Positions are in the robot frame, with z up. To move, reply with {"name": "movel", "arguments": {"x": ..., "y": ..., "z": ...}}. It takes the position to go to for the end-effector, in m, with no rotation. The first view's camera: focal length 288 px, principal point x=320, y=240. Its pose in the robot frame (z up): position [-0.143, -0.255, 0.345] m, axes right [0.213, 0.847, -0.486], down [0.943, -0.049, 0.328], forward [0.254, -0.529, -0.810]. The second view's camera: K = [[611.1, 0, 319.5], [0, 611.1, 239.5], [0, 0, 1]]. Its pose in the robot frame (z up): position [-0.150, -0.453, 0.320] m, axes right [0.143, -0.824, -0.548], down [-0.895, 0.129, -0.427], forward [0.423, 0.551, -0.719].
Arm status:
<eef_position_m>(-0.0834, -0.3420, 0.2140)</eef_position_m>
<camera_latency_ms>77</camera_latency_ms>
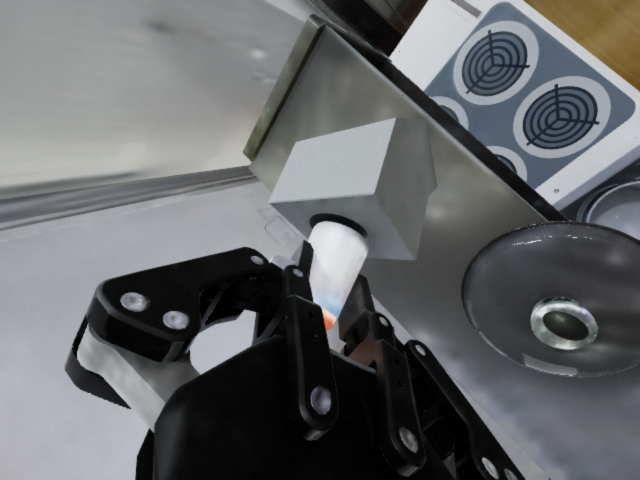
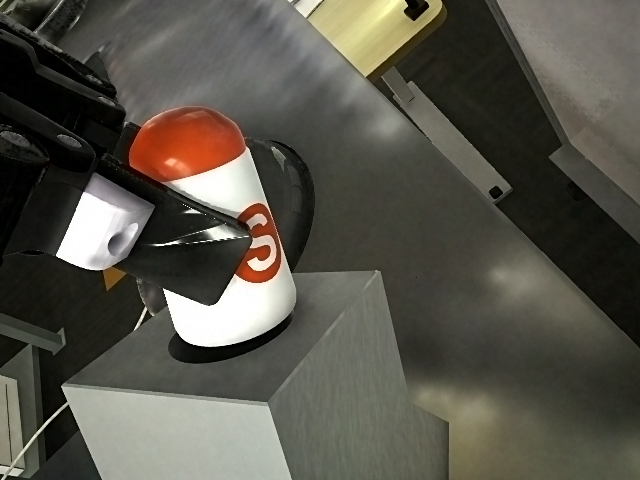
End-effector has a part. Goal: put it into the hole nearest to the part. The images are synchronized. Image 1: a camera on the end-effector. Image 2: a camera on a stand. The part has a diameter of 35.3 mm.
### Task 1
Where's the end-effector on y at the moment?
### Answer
-0.3420 m
